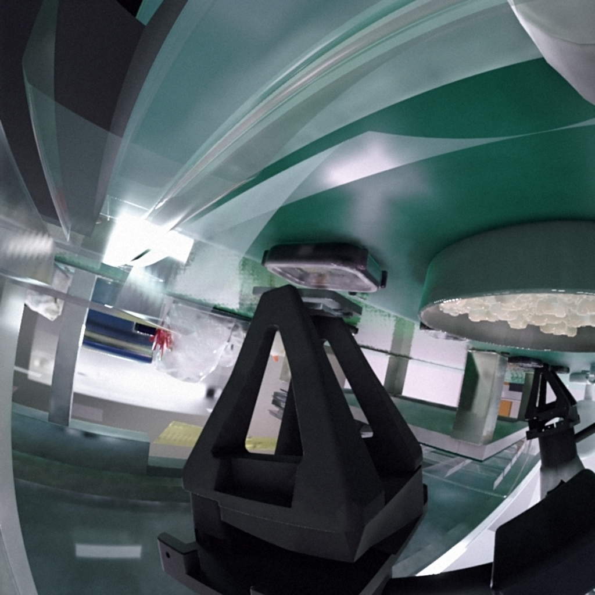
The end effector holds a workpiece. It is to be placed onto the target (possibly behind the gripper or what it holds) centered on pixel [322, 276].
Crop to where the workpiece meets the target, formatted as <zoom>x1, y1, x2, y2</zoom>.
<zoom>170, 170, 380, 380</zoom>
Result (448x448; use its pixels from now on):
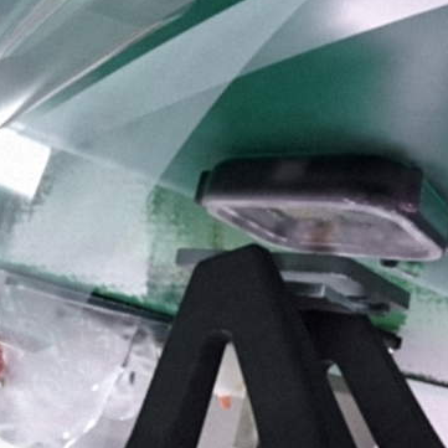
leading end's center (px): (294, 271)
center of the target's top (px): (324, 226)
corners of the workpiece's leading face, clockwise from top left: (171, 247), (347, 254), (415, 295), (258, 283)
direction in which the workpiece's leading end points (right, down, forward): [0.19, -0.97, 0.18]
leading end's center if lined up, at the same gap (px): (314, 278)
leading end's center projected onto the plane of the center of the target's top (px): (306, 218)

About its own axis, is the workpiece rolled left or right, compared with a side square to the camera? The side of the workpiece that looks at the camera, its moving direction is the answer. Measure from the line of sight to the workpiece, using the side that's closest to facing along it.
left

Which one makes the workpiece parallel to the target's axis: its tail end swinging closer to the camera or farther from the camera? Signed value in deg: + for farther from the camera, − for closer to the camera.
0

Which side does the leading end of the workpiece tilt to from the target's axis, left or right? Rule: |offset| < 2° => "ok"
ok
